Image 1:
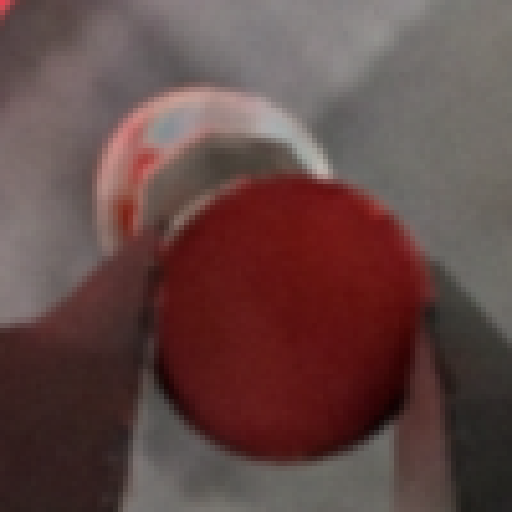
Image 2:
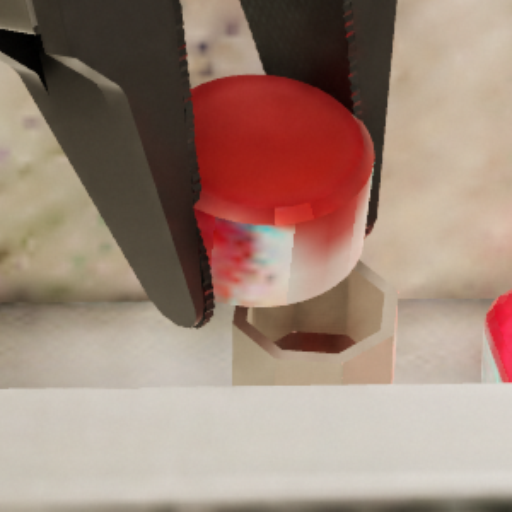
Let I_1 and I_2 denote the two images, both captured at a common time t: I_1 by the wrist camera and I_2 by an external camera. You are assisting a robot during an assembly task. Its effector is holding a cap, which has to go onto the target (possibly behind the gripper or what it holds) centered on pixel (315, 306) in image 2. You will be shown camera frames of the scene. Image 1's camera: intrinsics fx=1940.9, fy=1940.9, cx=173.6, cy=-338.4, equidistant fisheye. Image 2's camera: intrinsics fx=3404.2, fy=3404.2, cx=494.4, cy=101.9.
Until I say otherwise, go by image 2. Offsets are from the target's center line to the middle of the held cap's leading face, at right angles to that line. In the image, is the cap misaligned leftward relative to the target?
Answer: Yes
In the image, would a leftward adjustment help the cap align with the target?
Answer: No
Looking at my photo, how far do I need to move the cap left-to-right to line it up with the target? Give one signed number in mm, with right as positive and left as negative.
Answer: +7 mm
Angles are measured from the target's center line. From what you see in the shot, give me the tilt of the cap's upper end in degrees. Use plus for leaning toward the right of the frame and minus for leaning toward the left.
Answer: 3°
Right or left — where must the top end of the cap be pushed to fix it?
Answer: It must be pushed to the left.
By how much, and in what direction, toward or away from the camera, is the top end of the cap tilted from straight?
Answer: 2° toward the camera
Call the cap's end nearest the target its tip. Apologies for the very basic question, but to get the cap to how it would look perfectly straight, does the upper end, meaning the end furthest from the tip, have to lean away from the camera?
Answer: Yes
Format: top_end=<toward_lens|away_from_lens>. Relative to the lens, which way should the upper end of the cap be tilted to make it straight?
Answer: top_end=away_from_lens
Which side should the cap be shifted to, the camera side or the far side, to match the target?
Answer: The camera side, 2 mm.
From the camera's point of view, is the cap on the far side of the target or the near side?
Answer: The far side
